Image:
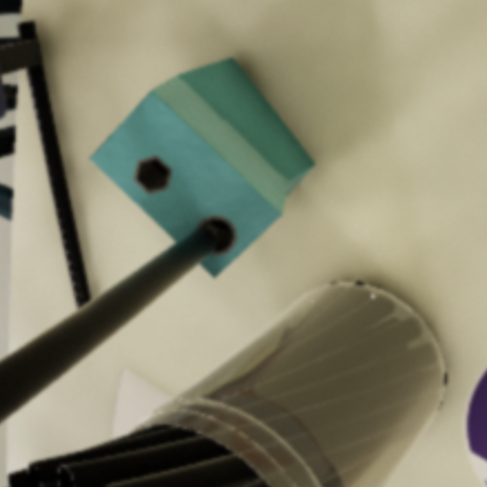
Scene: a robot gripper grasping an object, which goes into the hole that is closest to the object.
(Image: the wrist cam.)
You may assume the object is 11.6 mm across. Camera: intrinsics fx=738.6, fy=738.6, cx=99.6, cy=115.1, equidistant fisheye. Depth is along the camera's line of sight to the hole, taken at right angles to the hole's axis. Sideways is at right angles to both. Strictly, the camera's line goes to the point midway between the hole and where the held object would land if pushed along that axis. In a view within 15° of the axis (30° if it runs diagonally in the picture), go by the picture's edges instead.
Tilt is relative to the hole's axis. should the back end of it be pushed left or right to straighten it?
right
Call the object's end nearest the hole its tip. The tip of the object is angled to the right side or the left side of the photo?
It is angled to the right side.
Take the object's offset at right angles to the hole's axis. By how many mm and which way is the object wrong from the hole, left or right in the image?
3.8 mm left
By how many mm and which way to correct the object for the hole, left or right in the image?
3.8 mm right
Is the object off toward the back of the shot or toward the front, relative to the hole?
Toward the back
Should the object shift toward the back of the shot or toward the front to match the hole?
Toward the front
